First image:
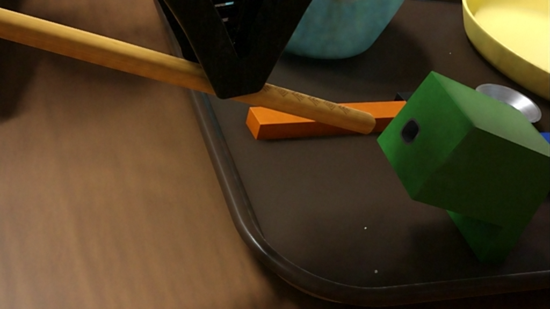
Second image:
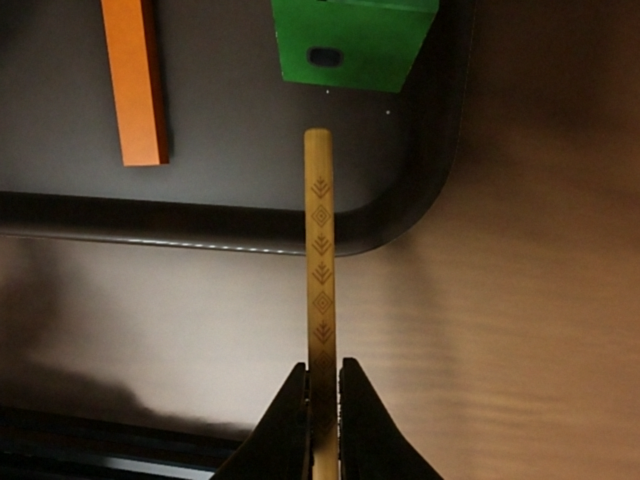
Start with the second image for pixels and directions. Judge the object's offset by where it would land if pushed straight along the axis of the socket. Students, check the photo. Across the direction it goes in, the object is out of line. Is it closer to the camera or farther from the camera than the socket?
Farther
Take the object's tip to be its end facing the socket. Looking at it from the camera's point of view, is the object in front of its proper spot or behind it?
behind
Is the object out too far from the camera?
Yes
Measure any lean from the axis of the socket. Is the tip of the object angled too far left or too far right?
Too far left
